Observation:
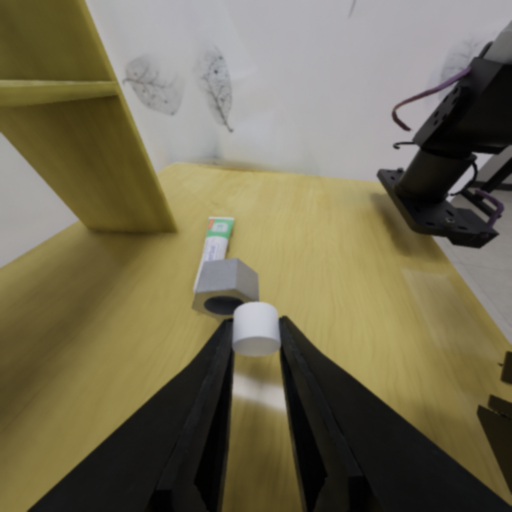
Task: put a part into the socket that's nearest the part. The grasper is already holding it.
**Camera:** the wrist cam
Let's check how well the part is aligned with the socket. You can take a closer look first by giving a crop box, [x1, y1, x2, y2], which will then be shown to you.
[150, 230, 310, 390]
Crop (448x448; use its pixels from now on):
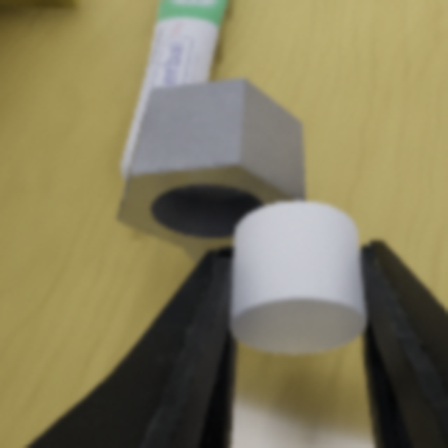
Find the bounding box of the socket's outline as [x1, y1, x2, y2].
[151, 184, 267, 238]
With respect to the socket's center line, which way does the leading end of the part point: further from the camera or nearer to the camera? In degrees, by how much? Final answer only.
7° further
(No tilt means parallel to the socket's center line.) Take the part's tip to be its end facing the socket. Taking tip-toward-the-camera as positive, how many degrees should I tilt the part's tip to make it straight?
7 degrees
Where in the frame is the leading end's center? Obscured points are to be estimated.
(296, 236)
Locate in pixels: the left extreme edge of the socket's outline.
(151, 212)
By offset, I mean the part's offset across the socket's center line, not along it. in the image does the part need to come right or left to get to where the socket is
left
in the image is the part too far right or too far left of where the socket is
too far right
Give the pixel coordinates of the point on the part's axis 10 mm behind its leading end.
(297, 283)
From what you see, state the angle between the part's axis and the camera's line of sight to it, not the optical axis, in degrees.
59
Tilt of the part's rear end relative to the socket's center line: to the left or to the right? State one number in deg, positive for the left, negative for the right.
1
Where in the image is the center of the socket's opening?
(209, 213)
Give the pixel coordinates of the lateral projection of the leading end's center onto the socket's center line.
(205, 255)
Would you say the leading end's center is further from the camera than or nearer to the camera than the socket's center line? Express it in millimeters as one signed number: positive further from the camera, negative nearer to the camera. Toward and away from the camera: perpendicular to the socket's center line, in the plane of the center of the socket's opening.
-10.2
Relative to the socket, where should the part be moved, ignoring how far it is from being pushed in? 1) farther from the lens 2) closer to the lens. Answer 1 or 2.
1
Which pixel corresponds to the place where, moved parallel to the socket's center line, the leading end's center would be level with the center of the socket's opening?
(294, 193)
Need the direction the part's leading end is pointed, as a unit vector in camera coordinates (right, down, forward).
[-0.02, -0.65, 0.76]
